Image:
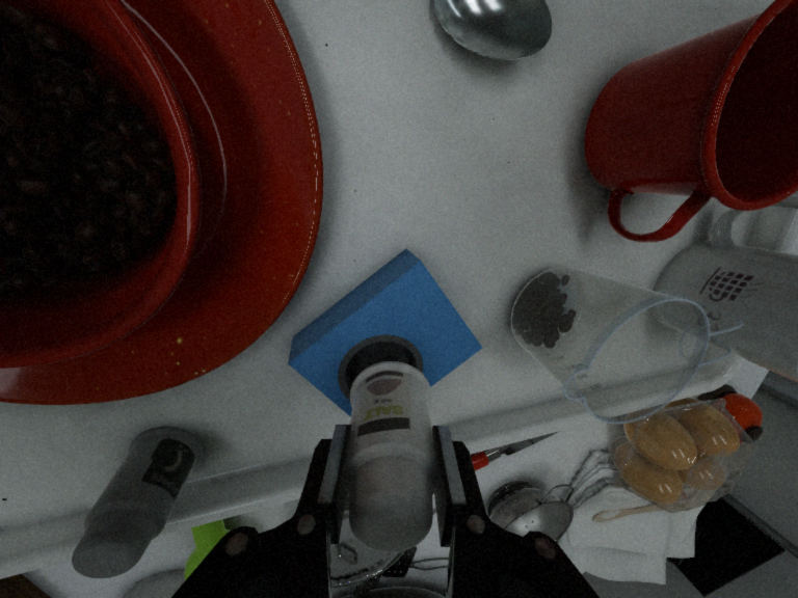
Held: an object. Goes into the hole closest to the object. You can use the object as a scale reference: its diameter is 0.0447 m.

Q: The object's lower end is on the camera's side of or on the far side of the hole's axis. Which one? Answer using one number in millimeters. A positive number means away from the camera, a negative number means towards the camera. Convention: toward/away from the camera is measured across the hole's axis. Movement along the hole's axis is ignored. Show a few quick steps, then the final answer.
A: Leading end at (390,394), hole at (381,373)
Gap along the axis ≈ 26.6 mm
Pushed straight in, it lands at (382,367)
Its miss has a component of 5.1 px towards the camera
Scale that way ≈ 1.3 px/mm
Offset = 5.1 / 1.3 = 3.9 mm
Answer: -3.9
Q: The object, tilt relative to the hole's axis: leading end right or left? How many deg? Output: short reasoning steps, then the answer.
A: Leading end at (390,394)
50 mm back along its center line: (391,475)
If it were straight, that would be at (415,474)
The difference has a component of 24.1 px left
At about 2.5 px/mm, that's 24.1 / 2.5 = 9.6 mm
Its back end leans asin(9.6 / 50) = 11° that way, so its leading end points right
Answer: 11° right
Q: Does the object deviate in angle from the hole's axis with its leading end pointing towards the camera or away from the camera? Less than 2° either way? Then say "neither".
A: Away
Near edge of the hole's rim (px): (372,343)
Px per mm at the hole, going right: 1.6
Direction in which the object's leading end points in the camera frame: [-0.03, -0.36, 0.93]
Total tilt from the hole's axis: 12°
